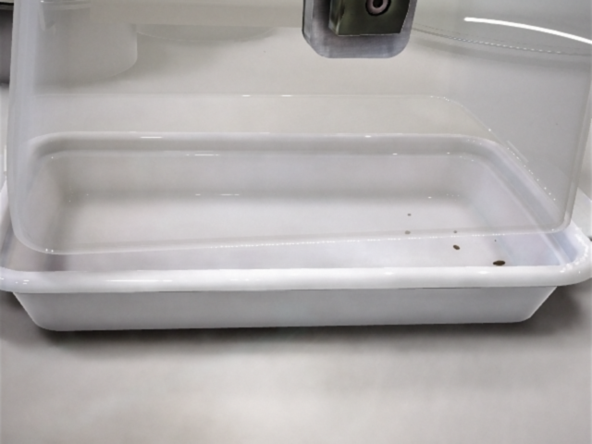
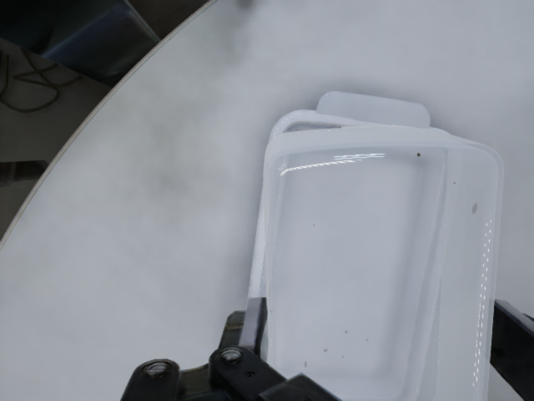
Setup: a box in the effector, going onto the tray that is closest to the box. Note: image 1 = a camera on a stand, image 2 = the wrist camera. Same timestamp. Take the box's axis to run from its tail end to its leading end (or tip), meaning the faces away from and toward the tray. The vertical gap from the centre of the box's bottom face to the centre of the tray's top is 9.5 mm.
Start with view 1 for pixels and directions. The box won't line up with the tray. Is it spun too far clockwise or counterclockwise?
It's spun 9° too far counterclockwise.
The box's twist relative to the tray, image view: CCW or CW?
CCW
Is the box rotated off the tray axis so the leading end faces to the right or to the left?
left
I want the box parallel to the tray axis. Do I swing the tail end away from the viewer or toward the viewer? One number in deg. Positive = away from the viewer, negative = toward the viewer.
6
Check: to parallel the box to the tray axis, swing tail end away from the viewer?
yes
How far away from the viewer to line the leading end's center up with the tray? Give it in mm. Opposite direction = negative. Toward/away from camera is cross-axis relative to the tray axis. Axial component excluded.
-1
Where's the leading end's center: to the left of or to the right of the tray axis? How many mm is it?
0 mm
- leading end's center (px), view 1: x=282, y=159
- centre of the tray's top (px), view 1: x=282, y=191
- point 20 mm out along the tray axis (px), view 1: x=285, y=124
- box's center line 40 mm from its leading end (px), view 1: x=299, y=22
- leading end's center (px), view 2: x=354, y=277
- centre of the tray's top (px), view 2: x=348, y=272
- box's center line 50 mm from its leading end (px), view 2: x=373, y=325
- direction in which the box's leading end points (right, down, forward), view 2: [0.08, -0.17, 0.98]
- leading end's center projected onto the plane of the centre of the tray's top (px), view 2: x=350, y=272
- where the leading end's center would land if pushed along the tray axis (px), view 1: x=280, y=190
